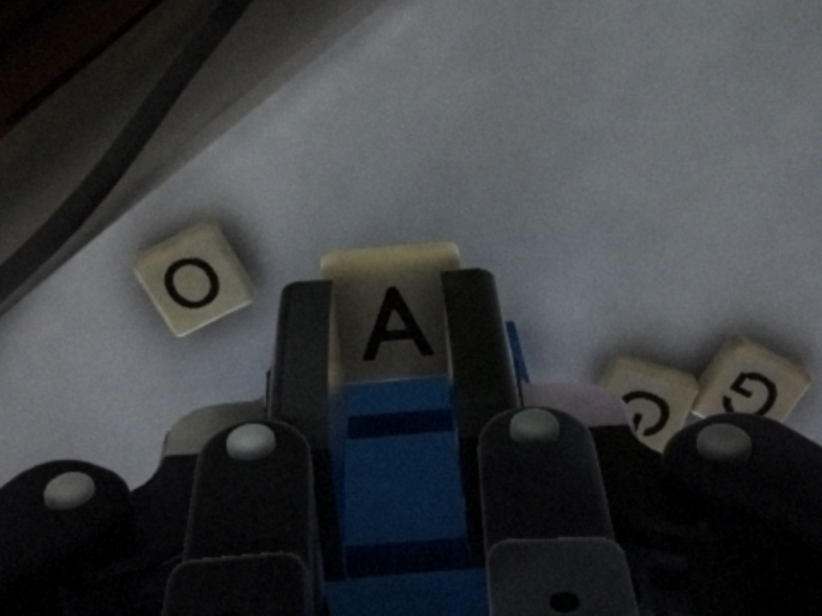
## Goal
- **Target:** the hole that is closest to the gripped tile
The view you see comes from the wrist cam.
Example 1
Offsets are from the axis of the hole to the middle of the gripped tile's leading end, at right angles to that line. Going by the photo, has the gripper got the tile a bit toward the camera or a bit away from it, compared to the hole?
A bit toward the camera, 3.9 mm.

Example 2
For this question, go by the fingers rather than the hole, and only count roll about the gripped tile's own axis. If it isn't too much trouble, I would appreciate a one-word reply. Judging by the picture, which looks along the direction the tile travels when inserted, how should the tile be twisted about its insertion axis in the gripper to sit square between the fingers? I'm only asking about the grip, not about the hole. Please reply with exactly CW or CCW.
CW
